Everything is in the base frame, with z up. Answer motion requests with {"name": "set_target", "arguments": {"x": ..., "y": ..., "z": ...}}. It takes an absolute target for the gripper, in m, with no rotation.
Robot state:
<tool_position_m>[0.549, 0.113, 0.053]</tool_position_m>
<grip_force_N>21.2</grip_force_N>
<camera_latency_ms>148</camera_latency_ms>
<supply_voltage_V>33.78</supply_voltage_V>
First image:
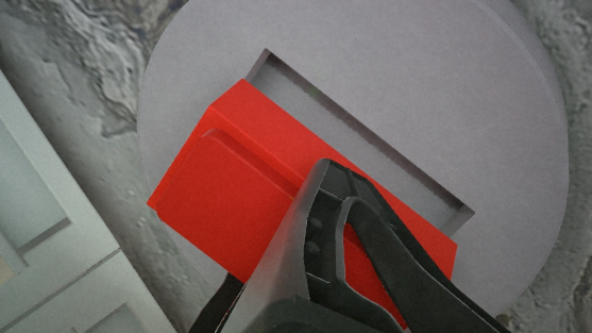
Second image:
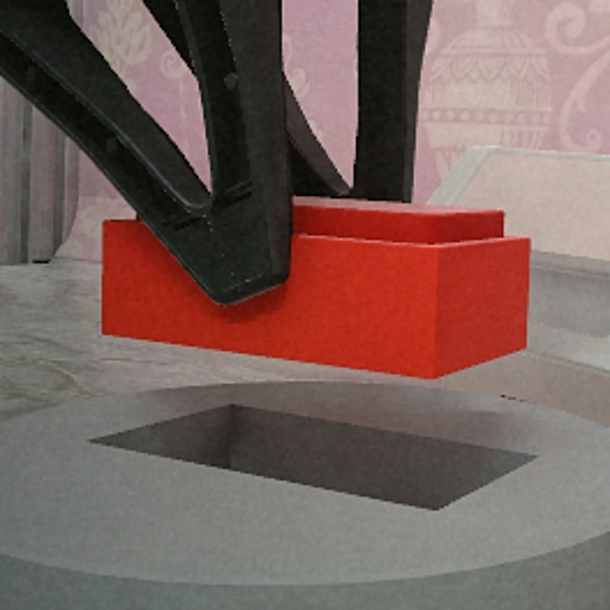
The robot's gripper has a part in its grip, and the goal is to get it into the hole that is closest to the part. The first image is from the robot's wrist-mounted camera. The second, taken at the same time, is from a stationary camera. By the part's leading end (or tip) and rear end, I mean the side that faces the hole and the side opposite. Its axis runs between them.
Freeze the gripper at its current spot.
{"name": "set_target", "arguments": {"x": 0.549, "y": 0.113, "z": 0.053}}

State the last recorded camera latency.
148 ms
